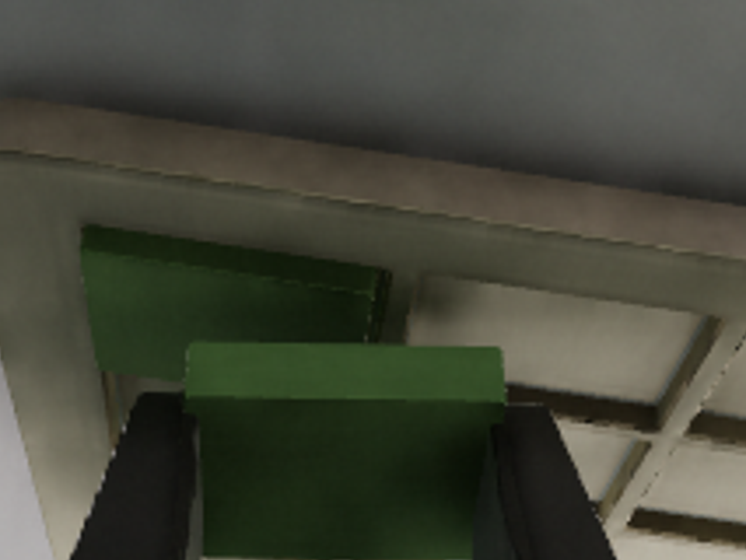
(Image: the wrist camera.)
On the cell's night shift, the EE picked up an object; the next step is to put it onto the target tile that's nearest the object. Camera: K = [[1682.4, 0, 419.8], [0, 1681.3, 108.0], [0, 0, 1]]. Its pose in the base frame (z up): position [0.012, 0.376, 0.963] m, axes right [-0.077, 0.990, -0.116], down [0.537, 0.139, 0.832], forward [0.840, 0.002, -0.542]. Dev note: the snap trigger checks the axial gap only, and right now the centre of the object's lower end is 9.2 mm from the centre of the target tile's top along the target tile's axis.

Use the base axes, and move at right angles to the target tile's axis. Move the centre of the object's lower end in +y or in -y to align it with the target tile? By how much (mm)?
-y, 11.8 mm
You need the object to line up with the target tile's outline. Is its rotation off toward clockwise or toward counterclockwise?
It's off toward counterclockwise.
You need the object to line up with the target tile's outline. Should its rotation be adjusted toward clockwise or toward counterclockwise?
It should be adjusted toward clockwise.
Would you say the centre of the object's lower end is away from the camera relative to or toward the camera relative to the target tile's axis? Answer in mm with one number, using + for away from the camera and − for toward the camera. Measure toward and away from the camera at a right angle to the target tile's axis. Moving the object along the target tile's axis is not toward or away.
-5.3
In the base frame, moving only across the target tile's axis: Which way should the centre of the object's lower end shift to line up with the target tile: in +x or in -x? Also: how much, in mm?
+x, 4.6 mm
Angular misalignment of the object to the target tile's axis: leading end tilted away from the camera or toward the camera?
Away
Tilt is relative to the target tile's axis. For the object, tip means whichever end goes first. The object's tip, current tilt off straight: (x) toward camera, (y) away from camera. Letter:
y
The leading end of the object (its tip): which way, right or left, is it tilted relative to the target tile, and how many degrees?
Left, 6.1°
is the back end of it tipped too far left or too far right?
right
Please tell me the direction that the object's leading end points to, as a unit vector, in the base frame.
[0.20, -0.12, -0.97]
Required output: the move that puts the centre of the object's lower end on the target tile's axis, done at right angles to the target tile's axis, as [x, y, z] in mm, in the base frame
[4.6, -11.8, 0.0]
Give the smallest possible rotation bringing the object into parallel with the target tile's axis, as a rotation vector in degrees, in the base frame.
[7, 12, 0]
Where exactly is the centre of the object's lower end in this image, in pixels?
(342, 430)
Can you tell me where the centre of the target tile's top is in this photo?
(225, 336)
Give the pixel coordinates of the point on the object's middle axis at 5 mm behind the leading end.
(342, 481)
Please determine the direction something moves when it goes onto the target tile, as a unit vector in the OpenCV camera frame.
[0.12, -0.83, 0.54]
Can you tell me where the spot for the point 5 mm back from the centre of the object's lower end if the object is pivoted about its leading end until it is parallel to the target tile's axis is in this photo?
(334, 486)
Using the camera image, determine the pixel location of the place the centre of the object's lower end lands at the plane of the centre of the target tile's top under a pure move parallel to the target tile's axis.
(357, 332)
